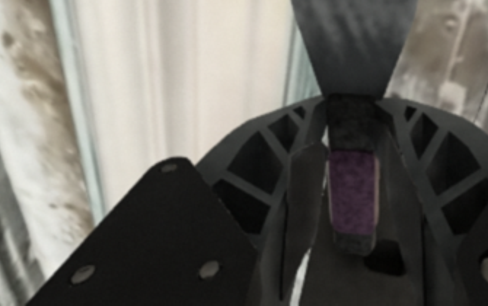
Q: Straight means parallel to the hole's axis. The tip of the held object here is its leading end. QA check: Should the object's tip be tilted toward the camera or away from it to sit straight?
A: The tip should be tilted 3° toward the camera.

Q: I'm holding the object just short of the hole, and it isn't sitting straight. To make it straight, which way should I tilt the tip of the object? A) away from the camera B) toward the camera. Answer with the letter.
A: B

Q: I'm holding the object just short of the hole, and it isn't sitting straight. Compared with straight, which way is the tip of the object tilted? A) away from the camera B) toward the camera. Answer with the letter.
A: A

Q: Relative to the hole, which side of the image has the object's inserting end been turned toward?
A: Right

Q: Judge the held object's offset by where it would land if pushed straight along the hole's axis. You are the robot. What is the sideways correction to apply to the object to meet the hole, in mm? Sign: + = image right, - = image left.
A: +14.3 mm

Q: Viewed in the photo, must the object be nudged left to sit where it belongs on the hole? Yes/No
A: No

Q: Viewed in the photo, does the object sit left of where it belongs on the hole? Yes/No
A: Yes
